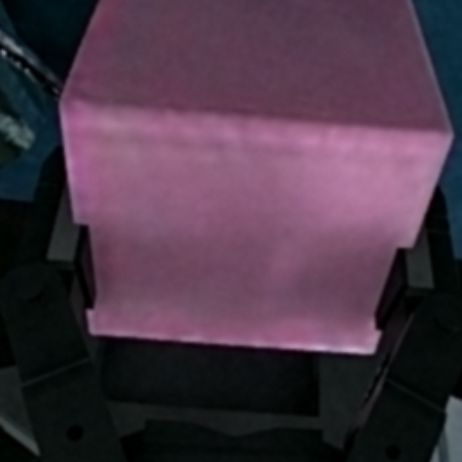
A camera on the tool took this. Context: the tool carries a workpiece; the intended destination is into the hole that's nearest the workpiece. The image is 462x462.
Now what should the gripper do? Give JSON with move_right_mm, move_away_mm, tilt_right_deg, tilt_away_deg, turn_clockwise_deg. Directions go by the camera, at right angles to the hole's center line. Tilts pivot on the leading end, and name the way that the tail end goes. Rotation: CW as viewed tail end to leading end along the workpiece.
{"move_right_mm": -5.5, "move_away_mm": -0.5, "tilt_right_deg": 0, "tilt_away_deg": -13, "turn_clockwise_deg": 1}
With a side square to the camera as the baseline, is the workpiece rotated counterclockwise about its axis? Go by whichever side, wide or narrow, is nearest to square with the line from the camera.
yes
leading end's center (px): (238, 243)
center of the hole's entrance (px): (214, 304)
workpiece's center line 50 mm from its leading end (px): (255, 95)
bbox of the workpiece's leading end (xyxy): [89, 156, 374, 355]
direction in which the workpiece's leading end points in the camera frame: [-0.10, 0.72, 0.69]
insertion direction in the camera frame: [-0.09, 0.55, 0.83]
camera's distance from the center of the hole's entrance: 22.4 cm
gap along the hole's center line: 40.4 mm
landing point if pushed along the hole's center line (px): (230, 305)
